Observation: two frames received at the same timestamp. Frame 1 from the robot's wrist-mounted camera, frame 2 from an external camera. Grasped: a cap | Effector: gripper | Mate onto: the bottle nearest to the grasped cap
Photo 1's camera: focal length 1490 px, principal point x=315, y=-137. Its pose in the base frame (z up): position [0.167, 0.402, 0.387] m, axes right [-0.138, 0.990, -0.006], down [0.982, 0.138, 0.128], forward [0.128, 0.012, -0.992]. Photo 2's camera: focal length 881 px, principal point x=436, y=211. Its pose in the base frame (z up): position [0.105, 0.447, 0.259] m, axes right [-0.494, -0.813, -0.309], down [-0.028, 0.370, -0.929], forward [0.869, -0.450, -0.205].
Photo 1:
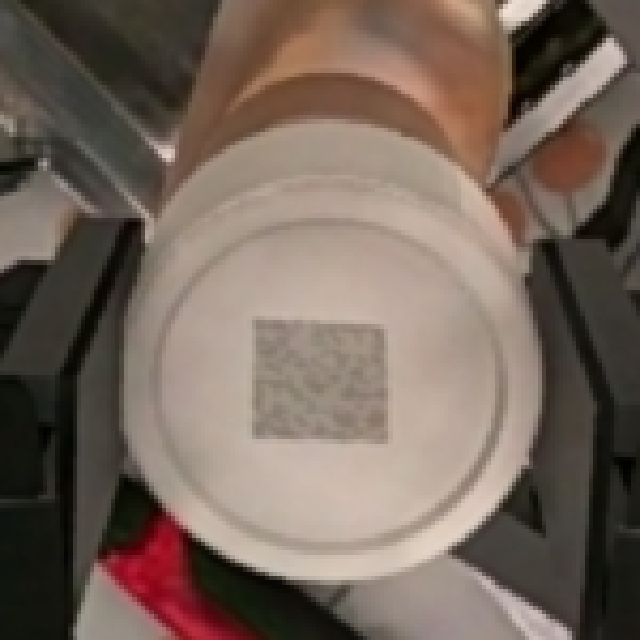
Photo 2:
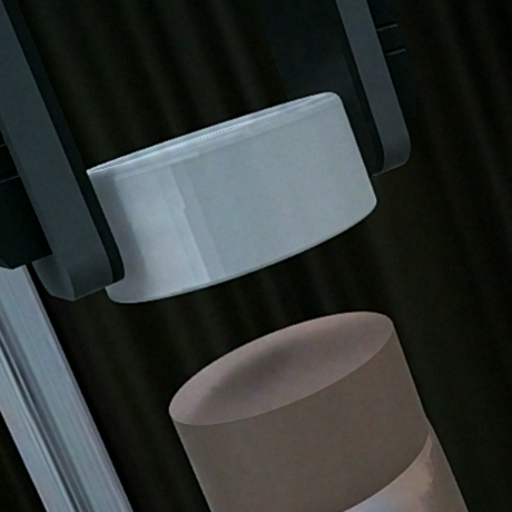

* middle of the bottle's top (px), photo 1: x=329, y=262
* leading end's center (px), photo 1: x=330, y=307
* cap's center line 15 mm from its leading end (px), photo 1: x=328, y=374
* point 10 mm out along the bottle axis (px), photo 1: x=330, y=297
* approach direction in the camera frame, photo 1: [0.01, -0.13, 0.99]
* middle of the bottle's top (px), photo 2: x=282, y=362
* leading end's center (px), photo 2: x=246, y=246
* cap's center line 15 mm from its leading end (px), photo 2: x=211, y=151
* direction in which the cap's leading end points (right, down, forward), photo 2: [0.30, 0.93, 0.20]
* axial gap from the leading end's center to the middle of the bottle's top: 20.0 mm
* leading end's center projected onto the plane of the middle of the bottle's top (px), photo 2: x=292, y=364
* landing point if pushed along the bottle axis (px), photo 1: x=329, y=237

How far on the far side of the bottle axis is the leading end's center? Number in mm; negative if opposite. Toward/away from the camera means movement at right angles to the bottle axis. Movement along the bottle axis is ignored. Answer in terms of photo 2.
-2.9

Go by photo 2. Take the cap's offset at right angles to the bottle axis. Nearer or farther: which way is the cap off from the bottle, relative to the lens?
Nearer
